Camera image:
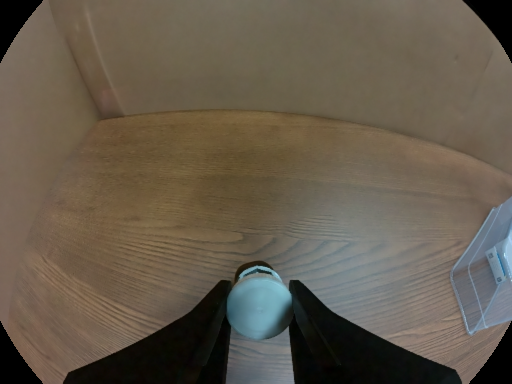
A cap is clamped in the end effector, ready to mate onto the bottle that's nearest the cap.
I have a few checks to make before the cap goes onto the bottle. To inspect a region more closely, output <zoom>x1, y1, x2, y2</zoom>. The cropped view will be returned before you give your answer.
<zoom>180, 220, 320, 360</zoom>
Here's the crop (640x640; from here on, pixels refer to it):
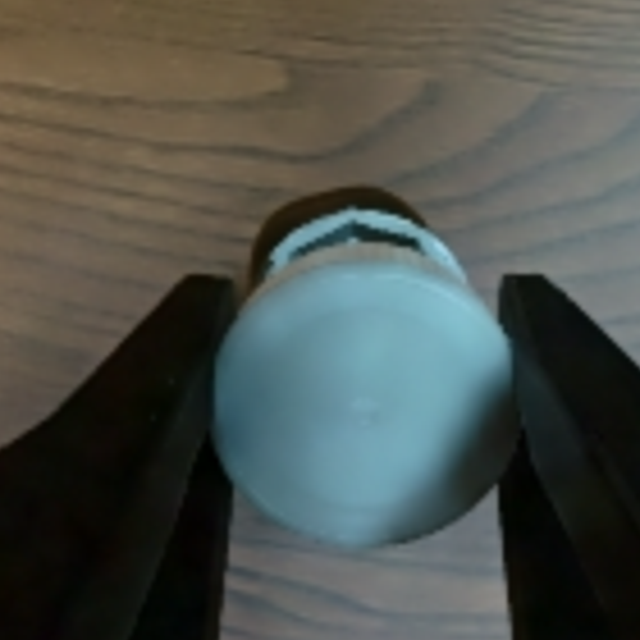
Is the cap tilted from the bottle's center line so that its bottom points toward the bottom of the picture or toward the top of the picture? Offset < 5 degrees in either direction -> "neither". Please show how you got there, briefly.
Bottom at [364, 375]
10 mm back along its center line: [364, 397]
If it were straight, that would be at [364, 373]
The difference has a component of 24.9 px toward the bottom of the picture
At about 9.93 px/mm, that's 24.9 / 9.93 = 2.5 mm
Its top leans asin(2.5 / 10) = 14° that way, so its bottom points toward the top of the picture
Answer: Up
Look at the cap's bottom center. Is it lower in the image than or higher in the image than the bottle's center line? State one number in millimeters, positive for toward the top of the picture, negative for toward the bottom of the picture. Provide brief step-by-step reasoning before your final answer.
Bottom at [364, 375], bottle at [360, 307]
Gap along the axis ≈ 8.1 mm
Pushed straight on, it lands at [364, 377]
Its miss has a component of 70.2 px toward the bottom of the picture
Scale that way ≈ 8.26 px/mm
Offset = 70.2 / 8.26 = 8.5 mm
Answer: -8.5
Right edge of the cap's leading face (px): [504, 370]
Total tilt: 14 degrees
